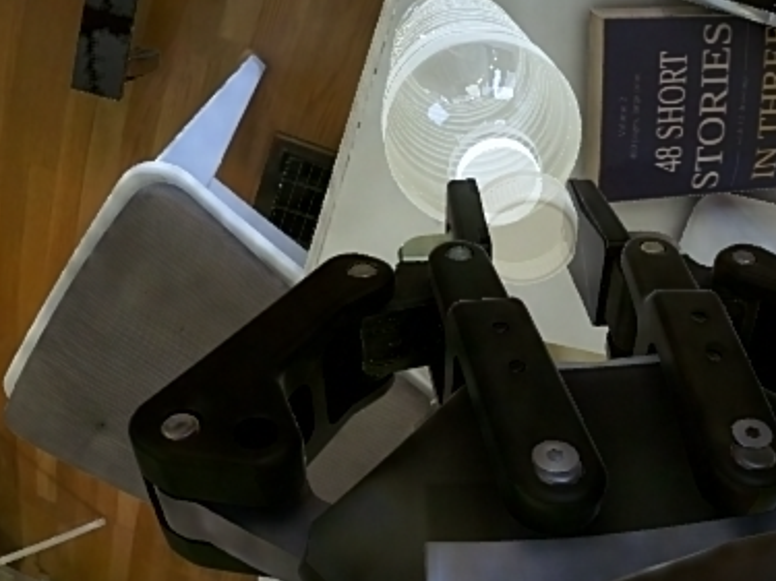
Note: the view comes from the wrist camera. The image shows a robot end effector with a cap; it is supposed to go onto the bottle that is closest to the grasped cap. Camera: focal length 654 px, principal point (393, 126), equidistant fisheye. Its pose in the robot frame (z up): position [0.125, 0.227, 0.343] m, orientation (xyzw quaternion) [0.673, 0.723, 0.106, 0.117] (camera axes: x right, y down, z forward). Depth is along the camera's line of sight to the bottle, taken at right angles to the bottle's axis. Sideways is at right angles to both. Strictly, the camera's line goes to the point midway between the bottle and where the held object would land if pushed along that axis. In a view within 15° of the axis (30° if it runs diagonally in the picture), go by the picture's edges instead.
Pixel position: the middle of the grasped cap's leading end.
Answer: (520, 218)
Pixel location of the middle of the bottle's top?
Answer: (500, 186)
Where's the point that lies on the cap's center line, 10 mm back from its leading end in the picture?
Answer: (527, 239)
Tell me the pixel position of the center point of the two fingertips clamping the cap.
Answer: (517, 215)
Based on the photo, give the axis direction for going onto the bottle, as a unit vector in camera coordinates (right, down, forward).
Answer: [0.03, -0.31, 0.95]
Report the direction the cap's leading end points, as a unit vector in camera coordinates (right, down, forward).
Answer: [0.01, -0.40, 0.92]
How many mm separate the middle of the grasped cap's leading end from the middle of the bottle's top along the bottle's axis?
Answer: 3.4 mm
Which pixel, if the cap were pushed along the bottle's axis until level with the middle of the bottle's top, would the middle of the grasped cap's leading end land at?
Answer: (518, 212)
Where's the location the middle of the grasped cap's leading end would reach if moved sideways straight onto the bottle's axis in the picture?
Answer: (501, 192)
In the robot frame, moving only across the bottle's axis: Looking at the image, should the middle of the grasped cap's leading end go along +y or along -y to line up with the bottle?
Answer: -y
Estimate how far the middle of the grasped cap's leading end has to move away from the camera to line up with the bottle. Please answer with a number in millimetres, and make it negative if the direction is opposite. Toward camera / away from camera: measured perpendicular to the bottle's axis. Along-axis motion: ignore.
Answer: -8.6
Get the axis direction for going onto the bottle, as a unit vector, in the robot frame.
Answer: [0.00, 0.00, -1.00]
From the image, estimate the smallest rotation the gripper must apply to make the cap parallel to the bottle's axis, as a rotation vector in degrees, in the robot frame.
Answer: [1, -5, 0]
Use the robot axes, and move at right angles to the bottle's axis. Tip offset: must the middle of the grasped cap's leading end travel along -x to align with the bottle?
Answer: yes
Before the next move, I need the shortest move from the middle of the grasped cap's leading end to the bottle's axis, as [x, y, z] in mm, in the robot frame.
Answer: [-6.9, -5.8, 0.0]
